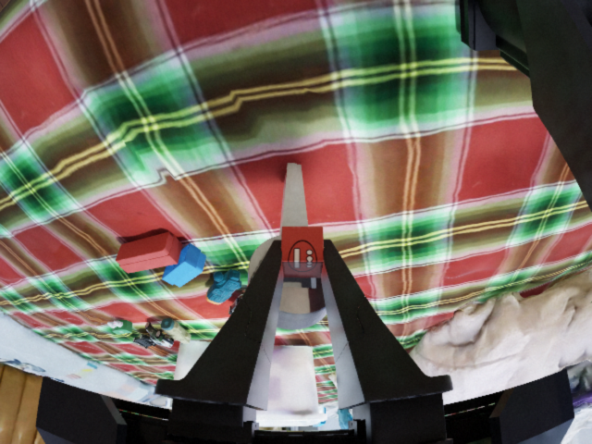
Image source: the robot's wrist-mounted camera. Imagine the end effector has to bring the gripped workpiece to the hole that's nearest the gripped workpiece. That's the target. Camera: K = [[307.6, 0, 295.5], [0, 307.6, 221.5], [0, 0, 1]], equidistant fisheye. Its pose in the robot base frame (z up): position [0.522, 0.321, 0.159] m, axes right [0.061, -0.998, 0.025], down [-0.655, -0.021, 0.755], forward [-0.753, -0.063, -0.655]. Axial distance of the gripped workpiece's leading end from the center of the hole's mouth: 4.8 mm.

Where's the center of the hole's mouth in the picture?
(296,270)
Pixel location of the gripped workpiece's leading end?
(302,261)
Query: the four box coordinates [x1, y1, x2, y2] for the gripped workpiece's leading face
[282, 245, 321, 278]
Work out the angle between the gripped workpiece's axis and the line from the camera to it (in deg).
26
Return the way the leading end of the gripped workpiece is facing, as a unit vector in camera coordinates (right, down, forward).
[0.01, 0.55, 0.84]
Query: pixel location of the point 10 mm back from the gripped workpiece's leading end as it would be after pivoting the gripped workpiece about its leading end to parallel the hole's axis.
(305,248)
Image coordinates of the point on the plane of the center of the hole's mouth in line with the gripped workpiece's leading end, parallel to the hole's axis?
(300,267)
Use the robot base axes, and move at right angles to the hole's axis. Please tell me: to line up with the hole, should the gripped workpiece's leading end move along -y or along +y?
+y
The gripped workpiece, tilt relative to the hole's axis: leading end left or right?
Right
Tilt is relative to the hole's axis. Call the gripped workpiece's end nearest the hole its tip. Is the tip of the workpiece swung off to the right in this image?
Yes.
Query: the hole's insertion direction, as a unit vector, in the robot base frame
[-1.00, 0.09, 0.00]
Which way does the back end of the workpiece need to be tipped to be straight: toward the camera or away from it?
The back end needs to be tipped away from the camera.
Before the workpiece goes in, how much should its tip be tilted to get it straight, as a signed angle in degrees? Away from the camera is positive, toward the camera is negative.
-10°
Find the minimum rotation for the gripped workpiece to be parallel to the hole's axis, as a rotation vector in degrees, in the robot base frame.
[1, 8, -9]
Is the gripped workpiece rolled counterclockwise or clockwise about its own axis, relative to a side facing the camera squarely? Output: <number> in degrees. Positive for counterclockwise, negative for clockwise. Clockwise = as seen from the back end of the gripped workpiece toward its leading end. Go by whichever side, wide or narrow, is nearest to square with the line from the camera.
1
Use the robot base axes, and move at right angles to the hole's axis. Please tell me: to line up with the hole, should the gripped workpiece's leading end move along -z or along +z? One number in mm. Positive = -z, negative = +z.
-2.2
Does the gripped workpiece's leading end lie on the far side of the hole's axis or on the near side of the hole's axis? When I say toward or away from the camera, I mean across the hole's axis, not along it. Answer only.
Far side
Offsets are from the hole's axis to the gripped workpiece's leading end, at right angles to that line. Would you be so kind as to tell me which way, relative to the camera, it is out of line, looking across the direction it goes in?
Away from the camera
